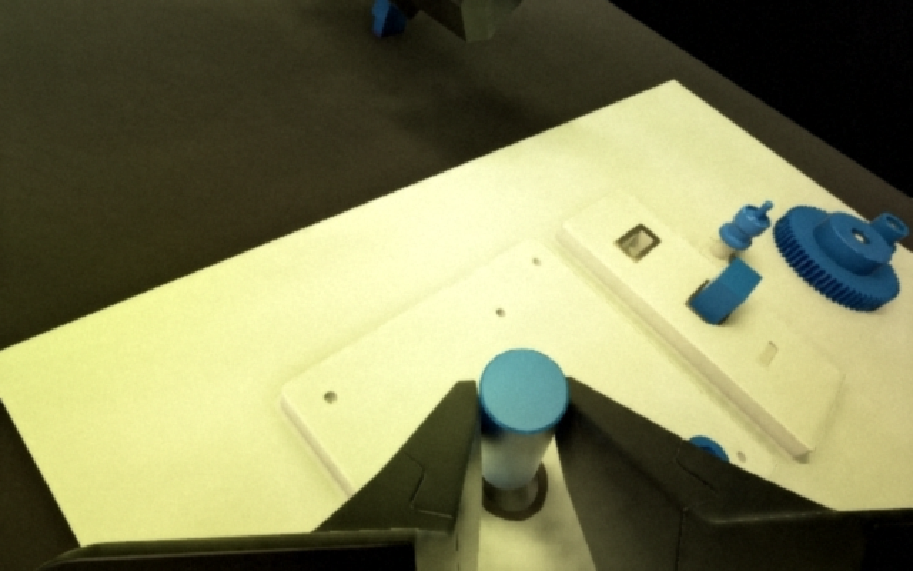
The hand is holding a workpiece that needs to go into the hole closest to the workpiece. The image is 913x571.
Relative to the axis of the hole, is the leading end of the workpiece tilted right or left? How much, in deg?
18° right
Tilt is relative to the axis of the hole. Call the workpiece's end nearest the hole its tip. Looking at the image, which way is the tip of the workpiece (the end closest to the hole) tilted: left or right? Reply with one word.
right
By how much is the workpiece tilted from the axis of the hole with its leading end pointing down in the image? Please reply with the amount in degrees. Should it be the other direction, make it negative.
-6
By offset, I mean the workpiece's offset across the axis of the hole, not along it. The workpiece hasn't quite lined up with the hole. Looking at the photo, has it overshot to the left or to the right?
It has overshot to the left.
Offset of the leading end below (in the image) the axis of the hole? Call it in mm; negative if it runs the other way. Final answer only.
-4
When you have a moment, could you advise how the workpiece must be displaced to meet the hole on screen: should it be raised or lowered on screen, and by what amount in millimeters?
Lowered, 4 mm
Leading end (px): x=507, y=457
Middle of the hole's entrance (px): x=509, y=476
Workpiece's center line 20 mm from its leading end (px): x=512, y=435
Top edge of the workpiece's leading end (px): x=505, y=426
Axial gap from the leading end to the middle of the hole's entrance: 4 mm
